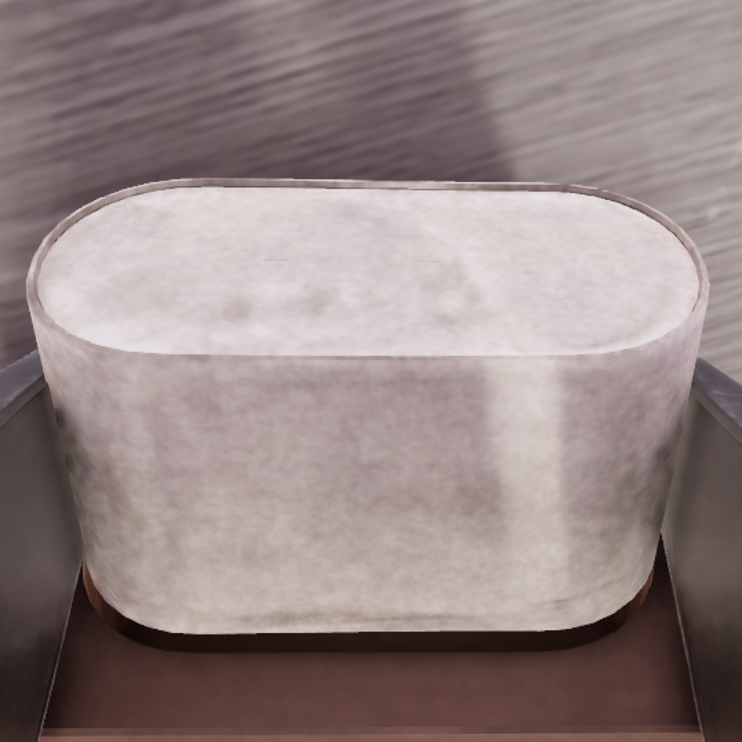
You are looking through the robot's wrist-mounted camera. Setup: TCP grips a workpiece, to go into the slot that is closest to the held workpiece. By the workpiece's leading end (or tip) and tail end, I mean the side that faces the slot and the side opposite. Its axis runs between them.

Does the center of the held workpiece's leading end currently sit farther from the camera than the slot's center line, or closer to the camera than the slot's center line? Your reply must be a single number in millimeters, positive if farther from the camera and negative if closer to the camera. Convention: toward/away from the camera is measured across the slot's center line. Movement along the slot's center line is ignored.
-3.0
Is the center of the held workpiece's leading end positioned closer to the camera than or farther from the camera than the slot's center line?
closer
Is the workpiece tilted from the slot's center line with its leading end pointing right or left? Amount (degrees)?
0°
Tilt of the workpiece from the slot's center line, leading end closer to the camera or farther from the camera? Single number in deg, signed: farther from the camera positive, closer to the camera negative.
0
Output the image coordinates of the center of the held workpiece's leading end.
(374, 529)
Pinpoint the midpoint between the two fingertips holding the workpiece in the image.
(375, 333)
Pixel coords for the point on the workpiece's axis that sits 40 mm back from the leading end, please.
(372, 281)
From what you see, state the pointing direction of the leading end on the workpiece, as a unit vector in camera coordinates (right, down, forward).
[-0.03, 0.82, 0.57]
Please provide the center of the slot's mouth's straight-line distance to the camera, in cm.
16.1 cm
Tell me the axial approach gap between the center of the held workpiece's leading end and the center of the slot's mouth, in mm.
5.2 mm
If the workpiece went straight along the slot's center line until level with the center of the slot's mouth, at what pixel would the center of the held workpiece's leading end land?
(374, 556)
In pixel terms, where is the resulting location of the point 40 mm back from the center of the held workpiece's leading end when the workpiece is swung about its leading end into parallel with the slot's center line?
(372, 279)
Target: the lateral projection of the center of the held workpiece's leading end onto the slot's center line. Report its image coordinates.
(371, 511)
